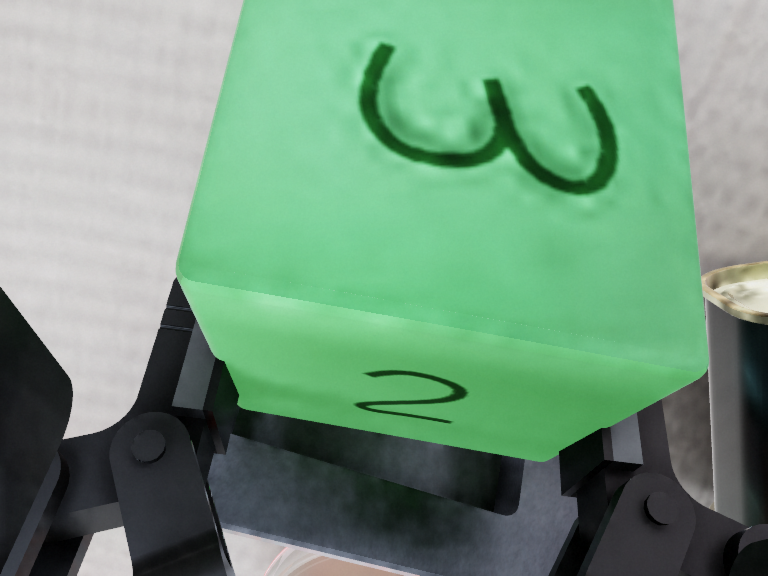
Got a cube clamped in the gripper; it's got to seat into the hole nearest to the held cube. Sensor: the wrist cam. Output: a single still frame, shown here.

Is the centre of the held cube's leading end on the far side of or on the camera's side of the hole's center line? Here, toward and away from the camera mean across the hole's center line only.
far side
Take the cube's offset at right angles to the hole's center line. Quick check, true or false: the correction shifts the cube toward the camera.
True
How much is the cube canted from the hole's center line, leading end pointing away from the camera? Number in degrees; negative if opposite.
-1
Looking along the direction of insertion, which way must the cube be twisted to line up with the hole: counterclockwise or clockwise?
clockwise
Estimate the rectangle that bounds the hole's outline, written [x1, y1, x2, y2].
[208, 169, 555, 516]
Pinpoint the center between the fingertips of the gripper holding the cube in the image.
(415, 286)
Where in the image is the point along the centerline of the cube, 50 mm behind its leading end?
(439, 174)
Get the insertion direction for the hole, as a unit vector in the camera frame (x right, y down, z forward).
[-0.08, 0.39, 0.92]
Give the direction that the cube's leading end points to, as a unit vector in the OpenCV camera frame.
[-0.09, 0.40, 0.91]
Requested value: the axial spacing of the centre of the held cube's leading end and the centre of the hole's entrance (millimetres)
13.3 mm
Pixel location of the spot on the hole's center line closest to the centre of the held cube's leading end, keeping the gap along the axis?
(402, 307)
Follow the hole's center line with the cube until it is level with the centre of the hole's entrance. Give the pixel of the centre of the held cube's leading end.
(400, 308)
